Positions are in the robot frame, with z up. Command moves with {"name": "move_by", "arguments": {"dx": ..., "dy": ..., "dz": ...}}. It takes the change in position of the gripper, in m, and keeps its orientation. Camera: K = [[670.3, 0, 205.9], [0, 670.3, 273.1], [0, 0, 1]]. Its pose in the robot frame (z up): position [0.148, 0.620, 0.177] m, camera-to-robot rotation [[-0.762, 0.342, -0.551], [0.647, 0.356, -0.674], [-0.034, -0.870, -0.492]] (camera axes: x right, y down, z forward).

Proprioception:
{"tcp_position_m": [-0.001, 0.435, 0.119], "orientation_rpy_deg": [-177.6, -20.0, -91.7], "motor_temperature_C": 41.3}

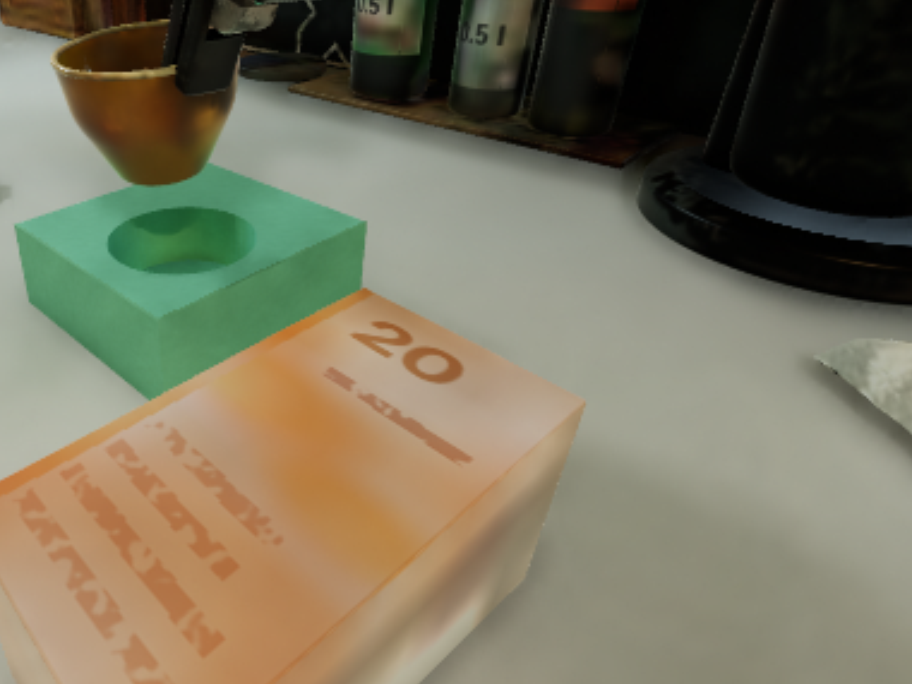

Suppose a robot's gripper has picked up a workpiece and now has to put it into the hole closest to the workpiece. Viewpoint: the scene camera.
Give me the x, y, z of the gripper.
[-0.001, 0.435, 0.119]
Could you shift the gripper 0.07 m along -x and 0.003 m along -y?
{"name": "move_by", "arguments": {"dx": -0.070, "dy": -0.003, "dz": 0.000}}
